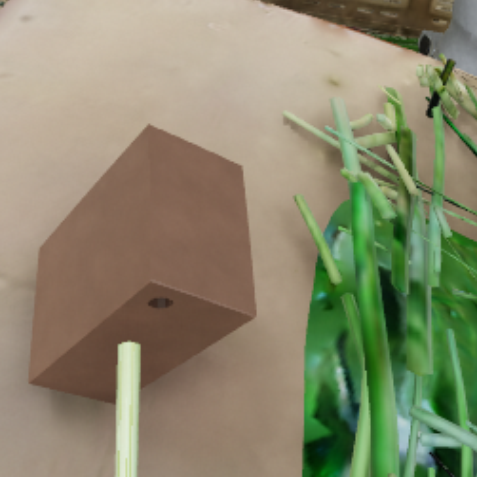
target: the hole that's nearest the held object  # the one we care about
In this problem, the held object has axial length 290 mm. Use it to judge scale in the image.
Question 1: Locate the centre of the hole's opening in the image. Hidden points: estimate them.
x=160, y=303

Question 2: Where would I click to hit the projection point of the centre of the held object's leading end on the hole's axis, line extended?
x=160, y=342

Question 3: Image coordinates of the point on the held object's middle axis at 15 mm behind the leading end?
x=128, y=407

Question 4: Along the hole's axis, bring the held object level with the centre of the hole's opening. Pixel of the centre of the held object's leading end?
x=129, y=301

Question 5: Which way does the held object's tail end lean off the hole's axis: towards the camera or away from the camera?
away

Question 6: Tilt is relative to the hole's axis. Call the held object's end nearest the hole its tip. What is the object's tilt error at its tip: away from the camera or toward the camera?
The tip is off by 7° toward the camera.

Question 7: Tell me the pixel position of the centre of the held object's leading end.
x=129, y=341

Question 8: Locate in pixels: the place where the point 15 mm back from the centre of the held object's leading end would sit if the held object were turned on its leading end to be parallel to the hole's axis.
x=128, y=404

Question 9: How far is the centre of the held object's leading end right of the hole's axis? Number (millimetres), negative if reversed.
-6.9

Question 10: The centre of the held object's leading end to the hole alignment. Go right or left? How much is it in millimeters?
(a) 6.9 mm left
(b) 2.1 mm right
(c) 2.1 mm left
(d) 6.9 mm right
d

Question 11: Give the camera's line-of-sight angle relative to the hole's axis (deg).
60

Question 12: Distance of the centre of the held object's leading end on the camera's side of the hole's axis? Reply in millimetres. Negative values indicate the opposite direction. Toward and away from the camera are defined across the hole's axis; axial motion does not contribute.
+0.5

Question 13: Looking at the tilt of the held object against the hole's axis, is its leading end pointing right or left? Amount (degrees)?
0 degrees

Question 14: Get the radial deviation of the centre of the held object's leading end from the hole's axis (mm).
7.0

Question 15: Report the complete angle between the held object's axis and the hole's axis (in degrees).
7
